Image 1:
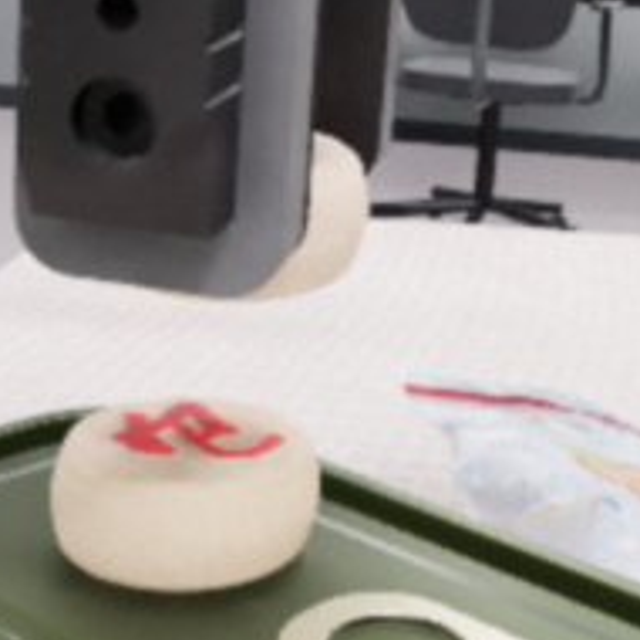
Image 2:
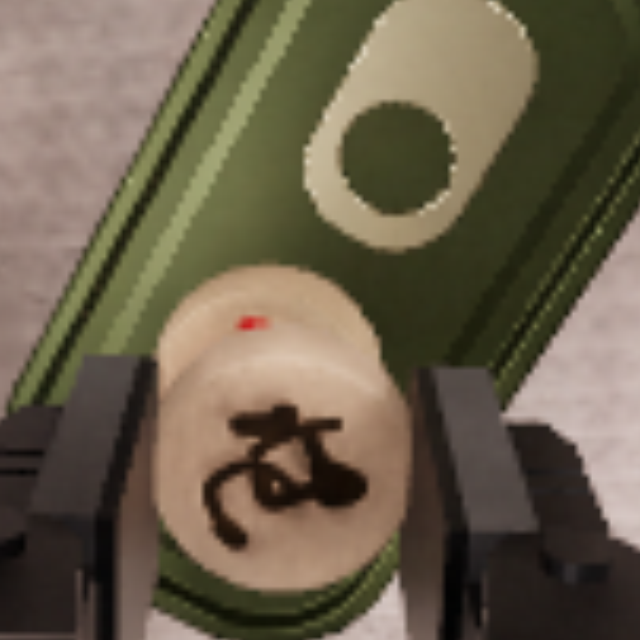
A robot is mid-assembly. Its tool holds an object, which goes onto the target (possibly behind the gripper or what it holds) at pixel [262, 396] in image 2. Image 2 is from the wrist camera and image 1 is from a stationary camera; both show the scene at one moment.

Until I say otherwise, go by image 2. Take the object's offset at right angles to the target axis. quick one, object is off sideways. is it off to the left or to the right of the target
to the right

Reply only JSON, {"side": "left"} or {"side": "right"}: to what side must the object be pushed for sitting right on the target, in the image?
{"side": "left"}

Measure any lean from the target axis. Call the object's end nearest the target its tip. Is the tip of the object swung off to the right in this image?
No.

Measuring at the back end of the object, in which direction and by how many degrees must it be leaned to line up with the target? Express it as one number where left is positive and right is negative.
+6°

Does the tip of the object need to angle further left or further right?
Further right

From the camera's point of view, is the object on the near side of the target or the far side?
The near side.

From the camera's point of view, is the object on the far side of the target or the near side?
The near side

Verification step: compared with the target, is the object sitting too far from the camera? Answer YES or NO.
NO

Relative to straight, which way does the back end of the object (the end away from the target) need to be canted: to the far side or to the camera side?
Far side
